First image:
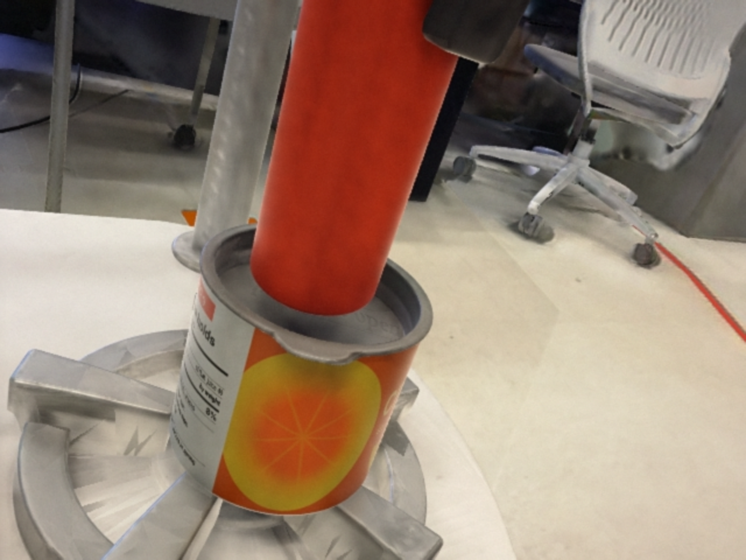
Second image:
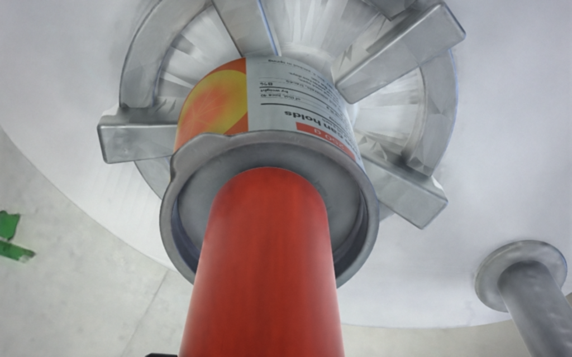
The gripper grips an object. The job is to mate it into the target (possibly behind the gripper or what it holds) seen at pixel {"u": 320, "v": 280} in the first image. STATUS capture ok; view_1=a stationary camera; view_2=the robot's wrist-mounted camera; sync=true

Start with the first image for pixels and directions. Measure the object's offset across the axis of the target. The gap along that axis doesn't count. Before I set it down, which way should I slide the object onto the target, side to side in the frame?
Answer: Right
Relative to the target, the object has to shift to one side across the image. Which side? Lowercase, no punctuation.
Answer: right
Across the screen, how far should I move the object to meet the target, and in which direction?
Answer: 2.3 mm to the right
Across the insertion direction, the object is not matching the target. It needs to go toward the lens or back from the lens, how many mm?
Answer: Back from the lens, 4.9 mm.
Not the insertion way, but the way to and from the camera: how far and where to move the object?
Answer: 4.9 mm farther from the camera
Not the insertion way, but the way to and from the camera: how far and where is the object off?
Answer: 4.9 mm too close to the camera
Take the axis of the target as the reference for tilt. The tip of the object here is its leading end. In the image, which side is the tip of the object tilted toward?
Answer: Right
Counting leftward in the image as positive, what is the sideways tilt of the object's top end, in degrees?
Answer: 2°
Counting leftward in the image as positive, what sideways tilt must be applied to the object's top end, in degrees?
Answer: -2°
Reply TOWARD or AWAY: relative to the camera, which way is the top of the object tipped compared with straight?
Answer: TOWARD
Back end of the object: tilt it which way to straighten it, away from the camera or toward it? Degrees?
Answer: Away from the camera, 7°
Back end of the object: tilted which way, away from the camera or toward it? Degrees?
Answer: Toward the camera, 7°
